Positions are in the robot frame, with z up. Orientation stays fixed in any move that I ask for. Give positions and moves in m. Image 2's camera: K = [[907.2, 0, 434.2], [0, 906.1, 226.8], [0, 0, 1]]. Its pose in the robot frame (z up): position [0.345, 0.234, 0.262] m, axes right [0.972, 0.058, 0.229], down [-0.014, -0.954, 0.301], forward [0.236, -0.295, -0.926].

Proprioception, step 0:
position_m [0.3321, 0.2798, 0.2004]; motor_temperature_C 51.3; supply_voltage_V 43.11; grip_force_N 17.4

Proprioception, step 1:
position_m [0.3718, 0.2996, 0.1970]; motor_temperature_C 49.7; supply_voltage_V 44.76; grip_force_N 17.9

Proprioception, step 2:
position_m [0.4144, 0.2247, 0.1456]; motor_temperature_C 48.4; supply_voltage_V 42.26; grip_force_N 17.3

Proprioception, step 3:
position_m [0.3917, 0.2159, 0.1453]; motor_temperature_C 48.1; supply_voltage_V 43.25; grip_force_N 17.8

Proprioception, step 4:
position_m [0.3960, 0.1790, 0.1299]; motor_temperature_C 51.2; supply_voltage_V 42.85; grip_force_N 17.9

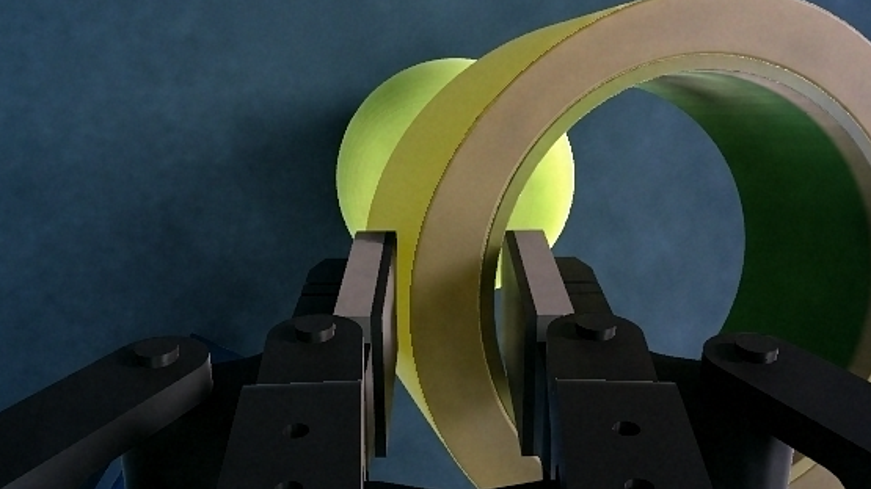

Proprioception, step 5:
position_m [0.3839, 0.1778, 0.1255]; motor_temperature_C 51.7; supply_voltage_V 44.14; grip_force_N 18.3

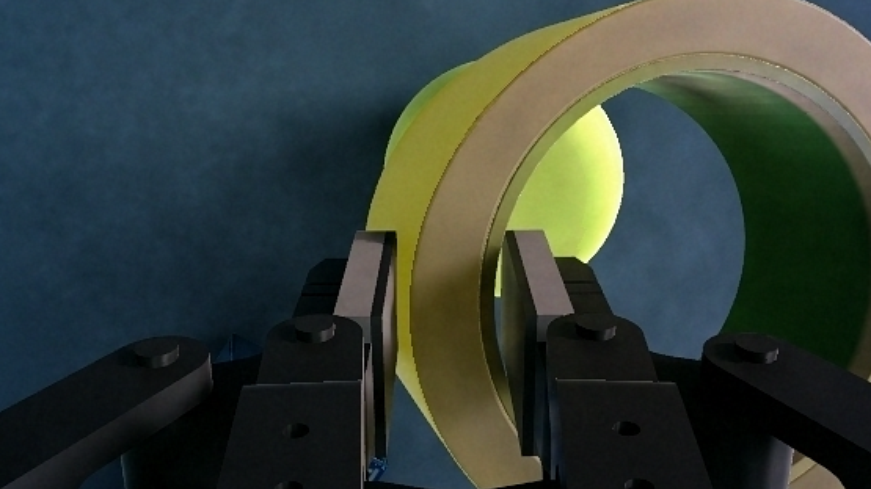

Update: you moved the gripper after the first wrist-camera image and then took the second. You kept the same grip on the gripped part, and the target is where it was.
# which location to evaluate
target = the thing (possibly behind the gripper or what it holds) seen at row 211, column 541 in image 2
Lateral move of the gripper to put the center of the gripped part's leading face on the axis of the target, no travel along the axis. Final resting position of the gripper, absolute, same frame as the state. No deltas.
[0.3779, 0.1813, 0.1255]
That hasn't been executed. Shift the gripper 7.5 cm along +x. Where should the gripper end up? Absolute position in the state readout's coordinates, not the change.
[0.4589, 0.1778, 0.1255]
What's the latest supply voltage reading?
44.14 V
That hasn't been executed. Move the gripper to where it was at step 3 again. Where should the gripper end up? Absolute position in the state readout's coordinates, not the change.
[0.3917, 0.2159, 0.1453]
